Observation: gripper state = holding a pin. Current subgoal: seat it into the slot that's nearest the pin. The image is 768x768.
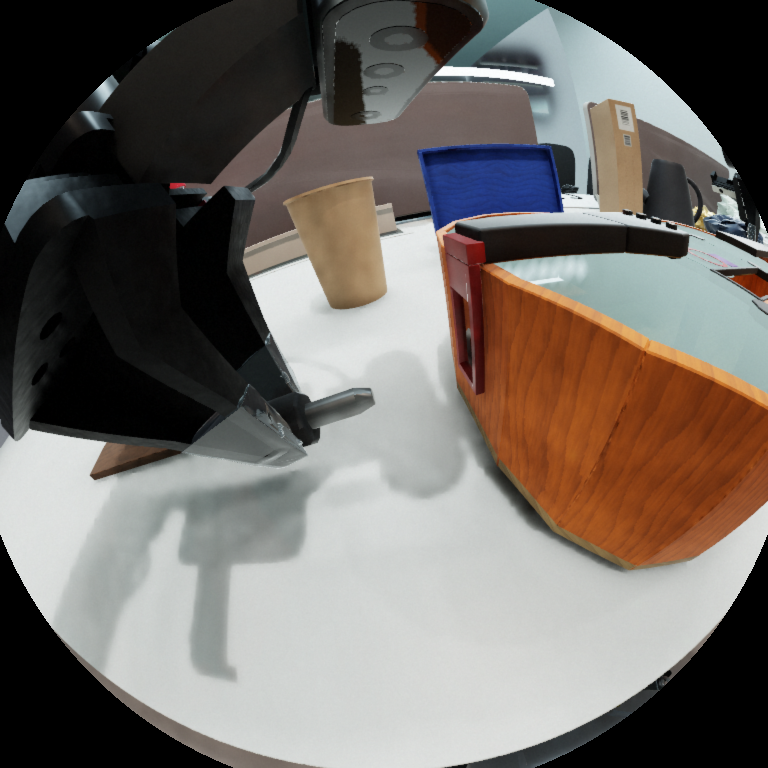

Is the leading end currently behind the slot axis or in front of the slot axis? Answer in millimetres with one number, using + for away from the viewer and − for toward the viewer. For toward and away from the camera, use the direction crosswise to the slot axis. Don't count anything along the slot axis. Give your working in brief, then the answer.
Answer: Leading end at (373,395), slot at (463,336)
Gap along the axis ≈ 29.2 mm
Pushed straight in, it lands at (465,370)
Its miss has a component of 6.9 px away from the viewer
Scale that way ≈ 0.93 px/mm
Offset = 6.9 / 0.93 = 7.4 mm
=> +7.4

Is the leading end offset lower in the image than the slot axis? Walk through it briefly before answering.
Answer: Leading end at (373,395), slot at (463,336)
Gap along the axis ≈ 29.2 mm
Pushed straight in, it lands at (465,370)
Its miss has a component of 33.2 px toward the bottom of the picture
Scale that way ≈ 3.41 px/mm
Offset = 33.2 / 3.41 = 9.7 mm
=> Yes

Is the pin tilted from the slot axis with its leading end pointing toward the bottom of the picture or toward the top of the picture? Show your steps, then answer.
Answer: Leading end at (373,395)
20 mm back along its center line: (313,415)
If it were straight, that would be at (311,412)
The difference has a component of 3.7 px toward the bottom of the picture
At about 3.21 px/mm, that's 3.7 / 3.21 = 1.2 mm
Its tail end leans asin(1.2 / 20) = 3° that way, so its leading end points toward the top of the picture
=> Up

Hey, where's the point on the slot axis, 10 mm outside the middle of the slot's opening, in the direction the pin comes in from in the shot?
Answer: (430,345)

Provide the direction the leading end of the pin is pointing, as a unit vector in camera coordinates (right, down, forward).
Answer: [0.95, -0.32, -0.06]

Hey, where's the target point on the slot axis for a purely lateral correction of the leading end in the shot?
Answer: (362,363)
